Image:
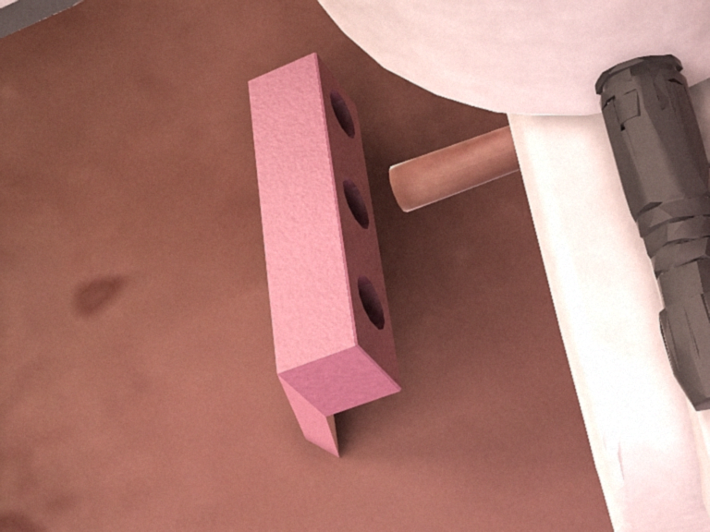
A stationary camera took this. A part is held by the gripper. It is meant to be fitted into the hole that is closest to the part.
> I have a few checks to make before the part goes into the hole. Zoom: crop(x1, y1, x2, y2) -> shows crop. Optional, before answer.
crop(330, 40, 590, 300)
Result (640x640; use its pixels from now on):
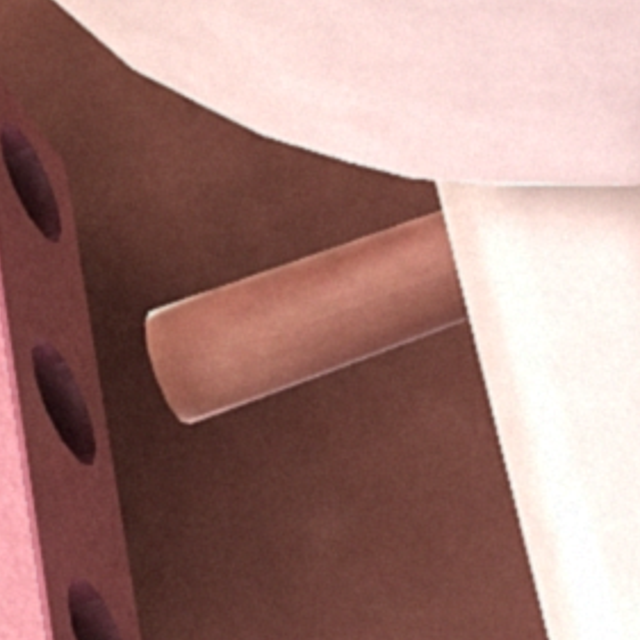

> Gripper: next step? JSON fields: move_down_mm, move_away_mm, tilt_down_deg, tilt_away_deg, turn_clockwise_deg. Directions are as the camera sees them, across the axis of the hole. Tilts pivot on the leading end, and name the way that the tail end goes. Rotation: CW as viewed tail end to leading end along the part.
{"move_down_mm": -0.7, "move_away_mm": -0.5, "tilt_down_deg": -3, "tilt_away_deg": 2, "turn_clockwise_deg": 0}

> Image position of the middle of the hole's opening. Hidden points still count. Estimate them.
[64, 401]

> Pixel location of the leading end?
[170, 367]

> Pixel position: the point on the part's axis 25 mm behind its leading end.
[405, 289]

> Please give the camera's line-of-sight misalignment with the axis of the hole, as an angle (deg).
74°

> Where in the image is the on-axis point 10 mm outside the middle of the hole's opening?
[154, 365]

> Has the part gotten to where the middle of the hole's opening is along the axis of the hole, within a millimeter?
no

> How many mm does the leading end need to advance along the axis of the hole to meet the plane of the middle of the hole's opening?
11 mm

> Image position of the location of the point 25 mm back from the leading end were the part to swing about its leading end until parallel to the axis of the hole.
[402, 276]

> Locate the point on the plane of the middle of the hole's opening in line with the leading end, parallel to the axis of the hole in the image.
[68, 407]
